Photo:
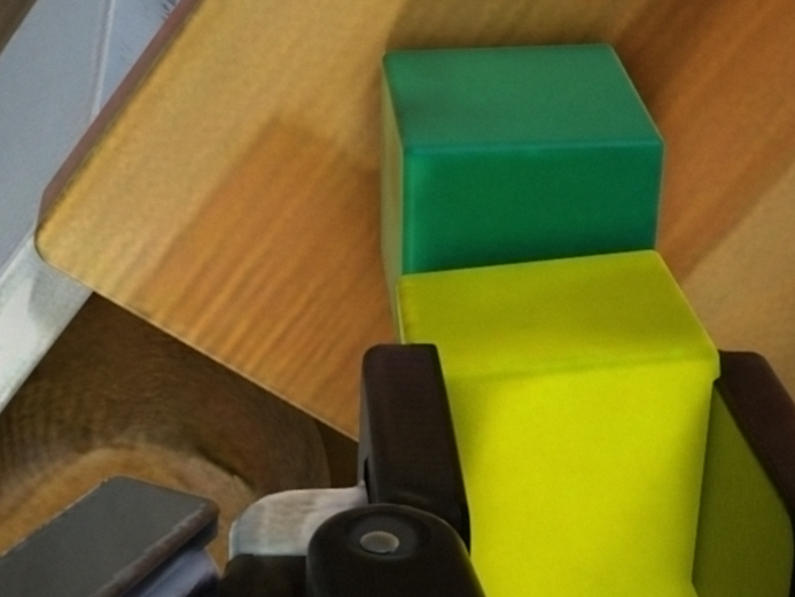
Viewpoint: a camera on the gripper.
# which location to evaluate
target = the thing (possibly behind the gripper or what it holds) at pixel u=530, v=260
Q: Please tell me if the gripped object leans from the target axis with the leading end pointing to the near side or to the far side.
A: far side
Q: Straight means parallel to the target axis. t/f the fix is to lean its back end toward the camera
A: false
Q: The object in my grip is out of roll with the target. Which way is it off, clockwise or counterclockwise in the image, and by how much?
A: Counterclockwise, by 5.0°.
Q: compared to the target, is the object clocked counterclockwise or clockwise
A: counterclockwise
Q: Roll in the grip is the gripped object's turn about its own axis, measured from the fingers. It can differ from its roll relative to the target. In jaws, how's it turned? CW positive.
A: -7.8°
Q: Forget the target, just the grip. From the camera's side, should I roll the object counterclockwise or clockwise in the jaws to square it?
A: clockwise
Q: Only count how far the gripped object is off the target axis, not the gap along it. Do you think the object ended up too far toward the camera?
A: No
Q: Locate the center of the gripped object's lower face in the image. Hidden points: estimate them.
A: [534, 380]
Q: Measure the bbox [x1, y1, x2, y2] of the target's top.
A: [403, 141, 666, 371]
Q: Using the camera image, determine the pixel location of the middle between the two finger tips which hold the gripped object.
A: [558, 422]
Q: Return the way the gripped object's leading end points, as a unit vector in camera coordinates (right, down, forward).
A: [0.01, -0.31, 0.95]
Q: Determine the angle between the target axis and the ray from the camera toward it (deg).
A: 31.2
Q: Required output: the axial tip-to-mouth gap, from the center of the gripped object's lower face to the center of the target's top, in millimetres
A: 8
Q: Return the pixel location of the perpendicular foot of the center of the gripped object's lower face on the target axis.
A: [542, 294]
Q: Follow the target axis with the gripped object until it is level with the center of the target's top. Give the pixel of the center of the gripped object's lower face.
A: [523, 344]
